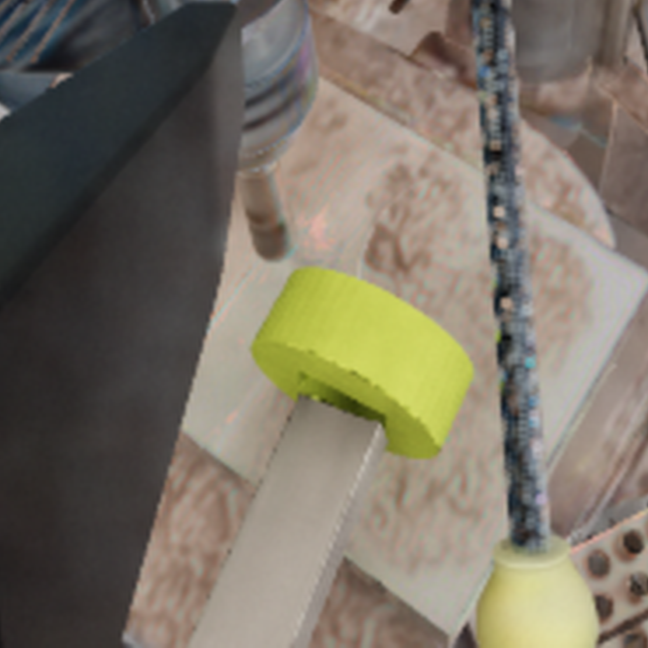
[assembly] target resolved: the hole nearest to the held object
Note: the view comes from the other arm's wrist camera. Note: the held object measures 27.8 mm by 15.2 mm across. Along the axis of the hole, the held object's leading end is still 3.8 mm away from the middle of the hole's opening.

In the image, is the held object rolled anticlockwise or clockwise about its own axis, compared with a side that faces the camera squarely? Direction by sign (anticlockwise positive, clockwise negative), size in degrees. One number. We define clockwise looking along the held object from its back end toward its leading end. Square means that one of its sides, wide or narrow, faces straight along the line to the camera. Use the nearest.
18

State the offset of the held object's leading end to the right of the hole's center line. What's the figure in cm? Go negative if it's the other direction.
0.26

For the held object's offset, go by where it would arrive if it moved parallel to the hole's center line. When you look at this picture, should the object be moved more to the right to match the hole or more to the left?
left

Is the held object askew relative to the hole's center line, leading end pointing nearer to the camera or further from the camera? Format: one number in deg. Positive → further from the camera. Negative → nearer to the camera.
2

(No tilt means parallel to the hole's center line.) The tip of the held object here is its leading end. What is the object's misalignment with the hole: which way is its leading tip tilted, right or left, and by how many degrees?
Left, 4 degrees

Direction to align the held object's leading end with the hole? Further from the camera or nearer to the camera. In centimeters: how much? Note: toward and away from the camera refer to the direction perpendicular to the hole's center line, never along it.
Unclear from this view: probably between 0.70 cm nearer and 1.10 cm further. A closer look or another angle would help.
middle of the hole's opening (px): (342, 401)
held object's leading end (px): (343, 417)
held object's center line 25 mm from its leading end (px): (309, 499)
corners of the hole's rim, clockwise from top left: (298, 369), (387, 416), (385, 433), (300, 387)
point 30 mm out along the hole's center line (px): (294, 496)
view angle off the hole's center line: 76°
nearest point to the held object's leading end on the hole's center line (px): (336, 413)
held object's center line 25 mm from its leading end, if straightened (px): (303, 497)
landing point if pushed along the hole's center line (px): (349, 405)
